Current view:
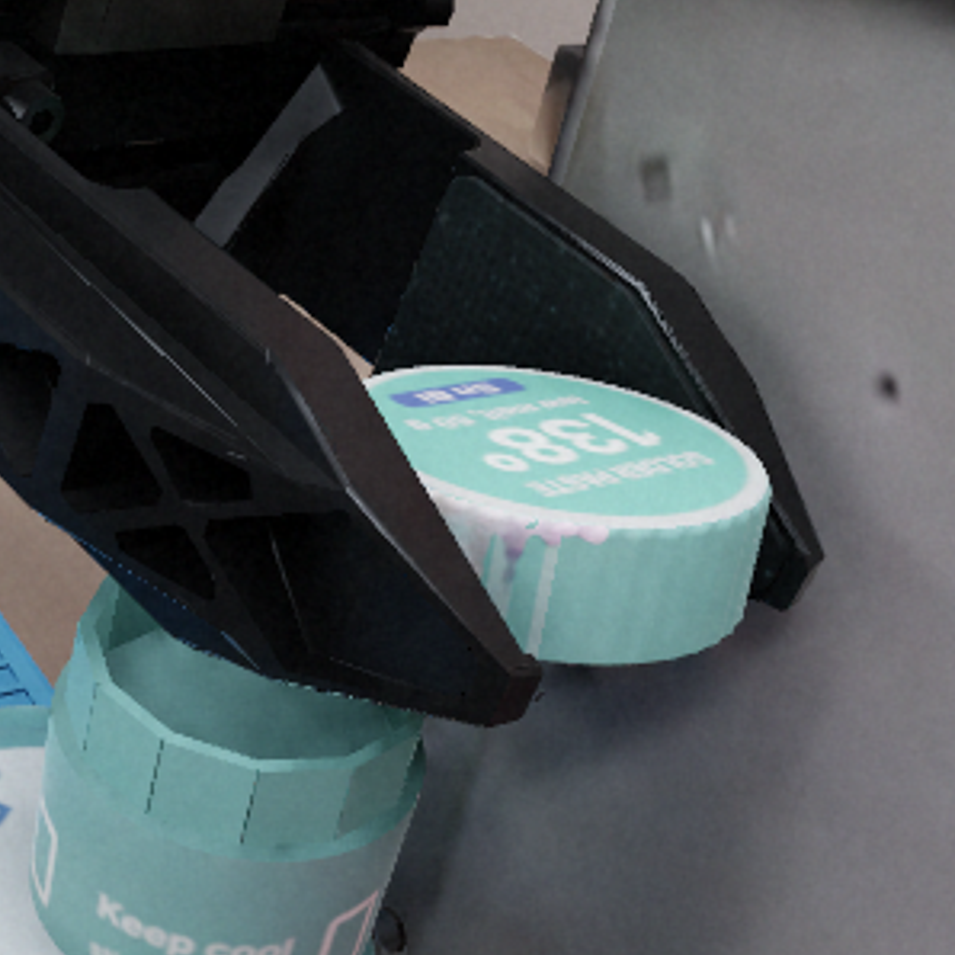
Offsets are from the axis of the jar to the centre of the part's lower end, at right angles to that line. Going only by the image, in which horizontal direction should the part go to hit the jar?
Leftward
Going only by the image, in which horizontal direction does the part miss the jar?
Rightward
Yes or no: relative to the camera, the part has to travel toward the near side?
Yes
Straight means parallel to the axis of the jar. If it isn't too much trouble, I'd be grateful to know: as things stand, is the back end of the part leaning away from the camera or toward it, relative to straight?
Away
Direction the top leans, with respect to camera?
Away from the camera.
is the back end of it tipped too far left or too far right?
left
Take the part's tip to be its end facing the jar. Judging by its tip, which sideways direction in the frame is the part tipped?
Right
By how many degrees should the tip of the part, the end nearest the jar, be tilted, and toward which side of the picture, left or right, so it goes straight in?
6° to the left
